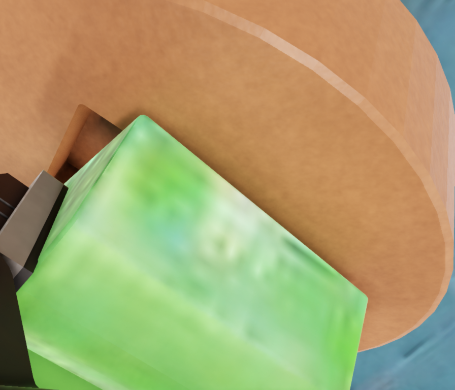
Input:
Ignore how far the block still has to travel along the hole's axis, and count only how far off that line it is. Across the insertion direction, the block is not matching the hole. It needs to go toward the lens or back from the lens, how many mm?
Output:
Back from the lens, 10 mm.
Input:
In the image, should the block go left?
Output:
Yes
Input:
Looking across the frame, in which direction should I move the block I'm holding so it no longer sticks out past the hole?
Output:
To the left.
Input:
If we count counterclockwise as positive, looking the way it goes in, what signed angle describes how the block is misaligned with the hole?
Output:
-8°
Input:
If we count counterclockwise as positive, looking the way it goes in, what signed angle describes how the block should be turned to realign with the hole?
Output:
8°
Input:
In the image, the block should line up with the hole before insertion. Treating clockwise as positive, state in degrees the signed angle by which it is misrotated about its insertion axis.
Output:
+8°
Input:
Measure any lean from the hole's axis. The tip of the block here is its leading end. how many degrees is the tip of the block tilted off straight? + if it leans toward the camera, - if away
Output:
+4°
